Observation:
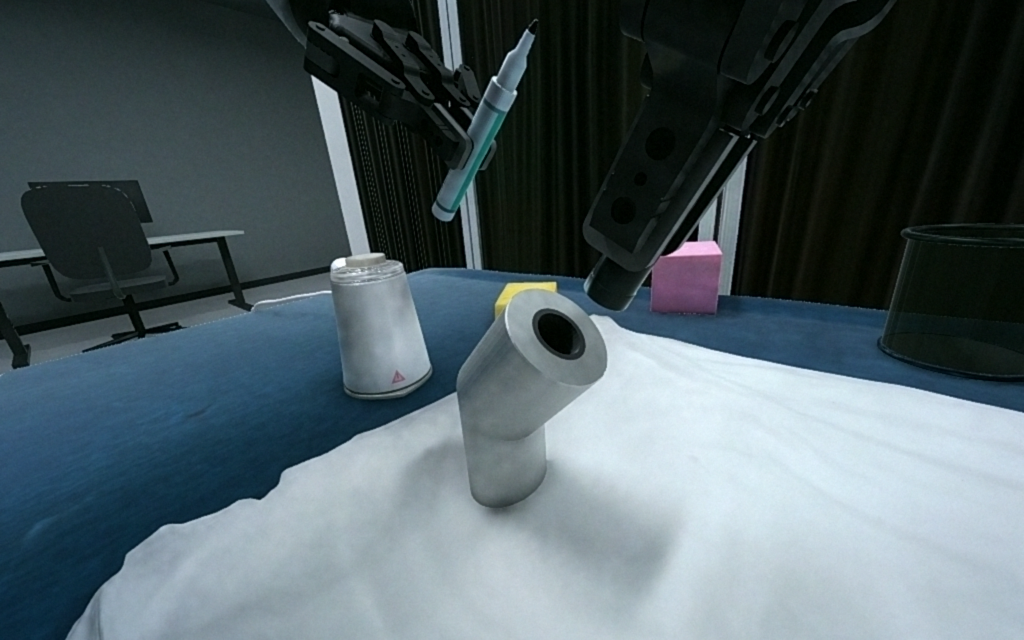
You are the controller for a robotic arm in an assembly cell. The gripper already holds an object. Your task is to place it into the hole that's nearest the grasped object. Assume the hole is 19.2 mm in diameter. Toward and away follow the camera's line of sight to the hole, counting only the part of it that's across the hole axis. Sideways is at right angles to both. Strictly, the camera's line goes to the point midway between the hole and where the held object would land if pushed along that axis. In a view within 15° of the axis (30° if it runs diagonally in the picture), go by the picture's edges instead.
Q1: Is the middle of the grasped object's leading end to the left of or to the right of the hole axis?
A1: Right
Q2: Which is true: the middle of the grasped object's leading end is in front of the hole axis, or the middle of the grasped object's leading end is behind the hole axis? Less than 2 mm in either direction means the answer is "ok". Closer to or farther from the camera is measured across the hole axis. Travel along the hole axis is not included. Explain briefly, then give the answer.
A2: Leading end at [605, 295], hole at [559, 333]
Gap along the axis ≈ 25.5 mm
Pushed straight in, it lands at [563, 338]
Its miss has a component of 0.9 px toward the viewer
Scale that way ≈ 1.64 px/mm
Offset = 0.9 / 1.64 = 0.5 mm
Final answer: ok
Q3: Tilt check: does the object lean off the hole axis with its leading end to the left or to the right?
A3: Right
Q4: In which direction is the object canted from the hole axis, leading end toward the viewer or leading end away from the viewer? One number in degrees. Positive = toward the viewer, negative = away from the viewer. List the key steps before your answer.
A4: If it were straight, the object would be seen about 60° from end-on
It's seen about 63° from end-on
Its tail end leans 63 - 60 = 3° away from the viewer, so its leading end points toward the viewer
Final answer: 3
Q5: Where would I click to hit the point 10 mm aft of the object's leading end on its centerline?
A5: [620, 271]
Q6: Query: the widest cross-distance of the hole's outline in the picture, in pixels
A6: 50 px
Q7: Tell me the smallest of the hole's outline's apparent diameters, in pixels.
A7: 31 px
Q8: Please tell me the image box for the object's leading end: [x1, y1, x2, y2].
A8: [583, 281, 626, 311]
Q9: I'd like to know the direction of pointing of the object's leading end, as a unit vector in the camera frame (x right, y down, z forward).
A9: [-0.33, 0.73, 0.60]
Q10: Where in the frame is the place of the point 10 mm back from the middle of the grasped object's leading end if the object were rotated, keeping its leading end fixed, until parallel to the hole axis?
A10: [624, 275]
